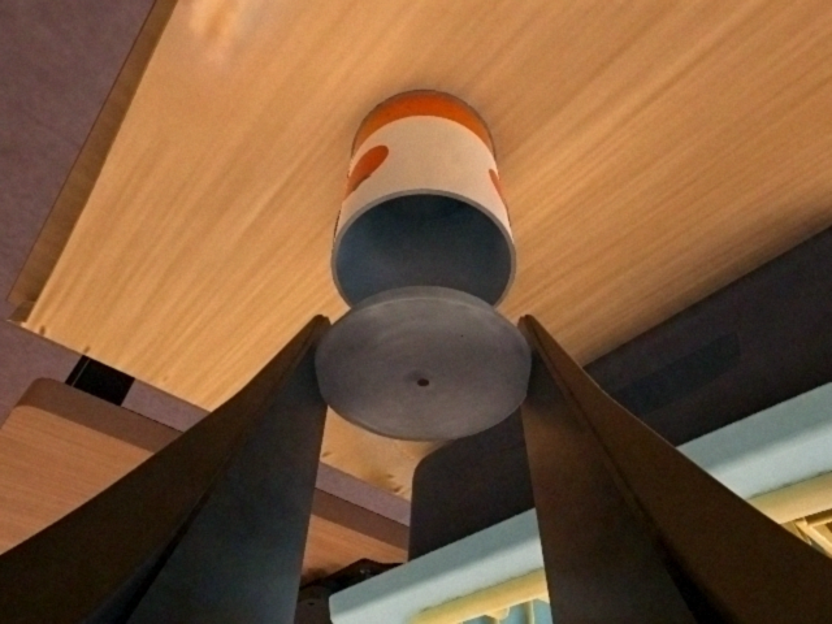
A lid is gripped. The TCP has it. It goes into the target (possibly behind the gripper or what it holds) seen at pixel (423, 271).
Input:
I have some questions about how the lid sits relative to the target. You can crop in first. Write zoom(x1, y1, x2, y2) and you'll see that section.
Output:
zoom(280, 120, 610, 450)
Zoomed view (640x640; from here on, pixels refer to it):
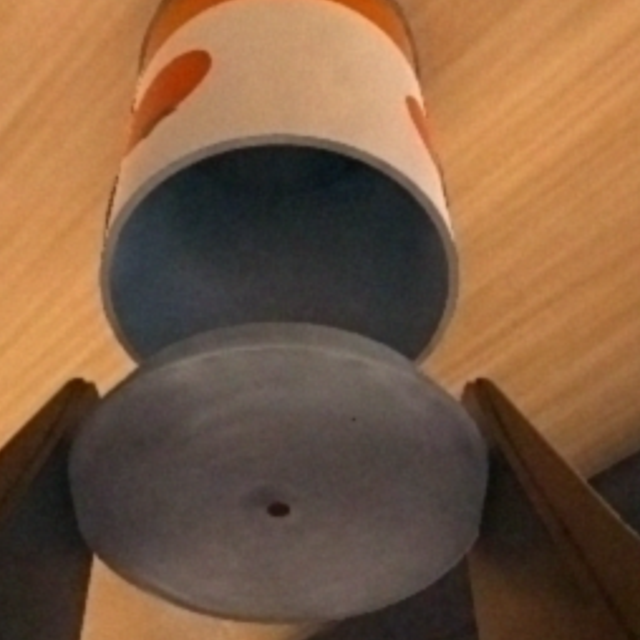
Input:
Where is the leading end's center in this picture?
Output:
(278, 459)
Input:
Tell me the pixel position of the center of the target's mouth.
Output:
(278, 294)
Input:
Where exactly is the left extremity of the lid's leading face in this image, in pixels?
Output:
(97, 458)
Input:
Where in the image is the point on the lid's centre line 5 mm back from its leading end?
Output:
(278, 493)
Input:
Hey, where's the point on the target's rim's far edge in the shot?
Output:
(278, 414)
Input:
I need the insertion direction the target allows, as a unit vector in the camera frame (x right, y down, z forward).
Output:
[0.01, -0.68, 0.73]
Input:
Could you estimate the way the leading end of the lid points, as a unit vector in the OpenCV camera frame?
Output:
[0.02, -0.68, 0.73]
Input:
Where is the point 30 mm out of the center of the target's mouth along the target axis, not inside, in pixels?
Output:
(278, 478)
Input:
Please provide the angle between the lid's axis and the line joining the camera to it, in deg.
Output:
47.8 degrees
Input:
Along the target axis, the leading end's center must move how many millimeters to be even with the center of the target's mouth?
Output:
20.5 mm
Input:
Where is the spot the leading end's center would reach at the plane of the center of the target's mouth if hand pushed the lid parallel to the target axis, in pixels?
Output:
(278, 340)
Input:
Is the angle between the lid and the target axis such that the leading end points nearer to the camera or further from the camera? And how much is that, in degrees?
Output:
0.0 degrees
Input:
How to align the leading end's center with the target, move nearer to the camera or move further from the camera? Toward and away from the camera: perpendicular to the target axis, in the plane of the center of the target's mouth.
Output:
Nearer
